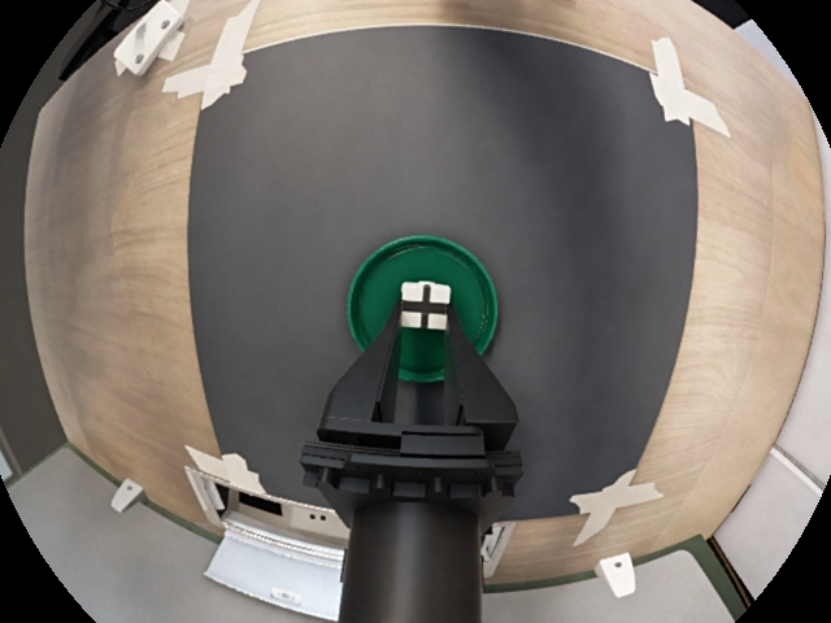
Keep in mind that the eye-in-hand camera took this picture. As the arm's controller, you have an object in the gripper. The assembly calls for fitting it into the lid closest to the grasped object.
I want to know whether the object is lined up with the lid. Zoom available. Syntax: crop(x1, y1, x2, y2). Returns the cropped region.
crop(310, 190, 620, 500)
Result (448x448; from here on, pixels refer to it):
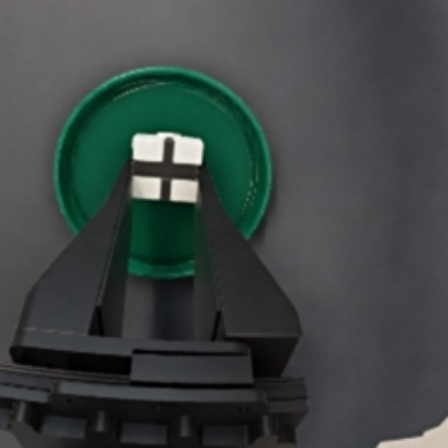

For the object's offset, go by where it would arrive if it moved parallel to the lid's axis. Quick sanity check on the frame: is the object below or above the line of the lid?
Above

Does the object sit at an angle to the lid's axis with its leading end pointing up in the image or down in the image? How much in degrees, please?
0 degrees
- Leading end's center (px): (163, 163)
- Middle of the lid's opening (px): (161, 178)
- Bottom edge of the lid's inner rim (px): (160, 274)
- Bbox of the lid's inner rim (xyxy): [58, 72, 266, 274]
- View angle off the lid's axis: 13 degrees
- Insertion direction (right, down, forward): [0.06, -0.22, 0.97]
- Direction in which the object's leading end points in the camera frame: [0.04, -0.22, 0.97]
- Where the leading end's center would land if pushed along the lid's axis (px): (163, 160)
